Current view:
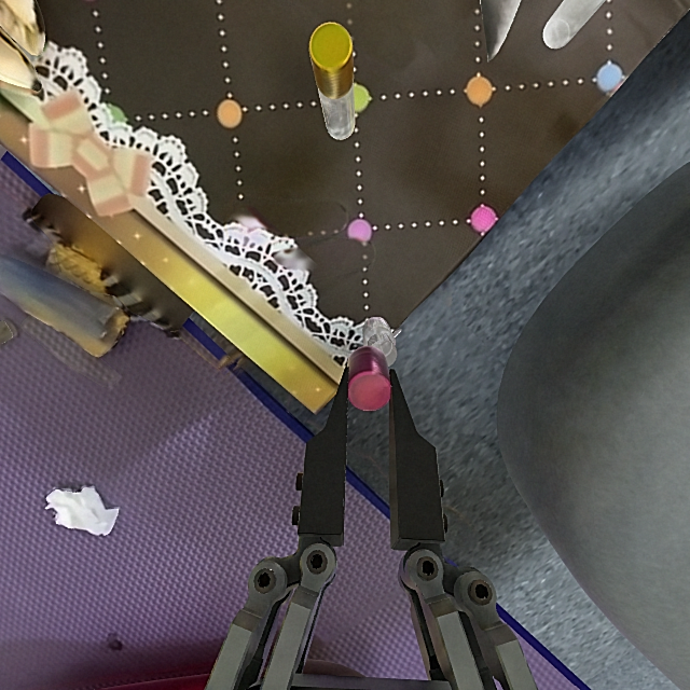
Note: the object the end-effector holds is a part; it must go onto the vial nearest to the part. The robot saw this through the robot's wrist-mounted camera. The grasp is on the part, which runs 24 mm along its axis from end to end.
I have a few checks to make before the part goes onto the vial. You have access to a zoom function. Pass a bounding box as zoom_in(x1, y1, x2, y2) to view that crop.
zoom_in(320, 310, 440, 430)
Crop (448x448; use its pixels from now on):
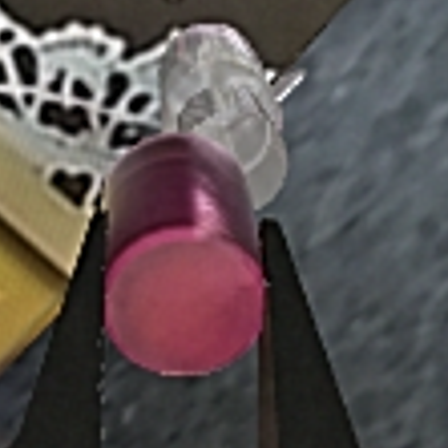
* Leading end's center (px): (176, 200)
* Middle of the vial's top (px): (233, 163)
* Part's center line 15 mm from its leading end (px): (181, 264)
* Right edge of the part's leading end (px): (251, 200)
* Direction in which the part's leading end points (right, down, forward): [0.02, -0.39, 0.92]
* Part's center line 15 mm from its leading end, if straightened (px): (180, 233)
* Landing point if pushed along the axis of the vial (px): (175, 188)

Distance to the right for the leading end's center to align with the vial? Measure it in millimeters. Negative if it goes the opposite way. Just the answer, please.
6.8

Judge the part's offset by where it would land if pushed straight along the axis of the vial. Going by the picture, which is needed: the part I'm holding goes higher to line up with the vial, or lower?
higher

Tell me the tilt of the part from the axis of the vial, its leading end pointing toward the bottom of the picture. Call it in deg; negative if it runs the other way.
-13

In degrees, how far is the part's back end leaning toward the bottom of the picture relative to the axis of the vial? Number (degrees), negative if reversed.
13
